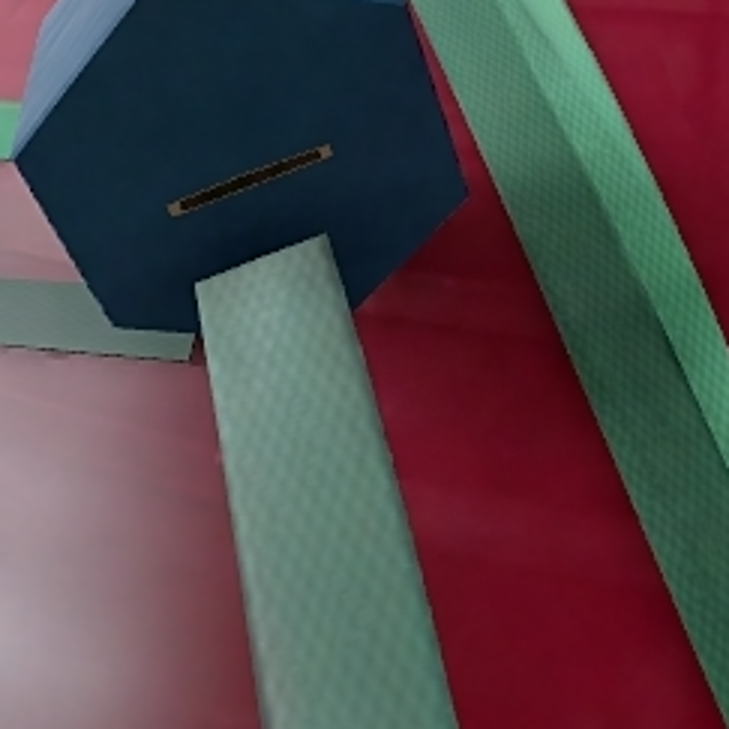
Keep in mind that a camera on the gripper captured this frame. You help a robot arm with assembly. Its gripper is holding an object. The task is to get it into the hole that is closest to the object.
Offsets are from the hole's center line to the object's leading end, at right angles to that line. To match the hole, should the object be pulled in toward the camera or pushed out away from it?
Pulled in
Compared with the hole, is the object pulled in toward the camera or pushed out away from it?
Pushed out
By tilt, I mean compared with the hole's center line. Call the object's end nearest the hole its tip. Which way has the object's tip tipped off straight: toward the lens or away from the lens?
Toward the lens, by 12°.
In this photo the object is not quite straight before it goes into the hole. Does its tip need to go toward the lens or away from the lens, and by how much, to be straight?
Away from the lens, 12°
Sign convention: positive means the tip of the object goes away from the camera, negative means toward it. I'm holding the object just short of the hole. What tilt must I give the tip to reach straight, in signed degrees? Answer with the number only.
12
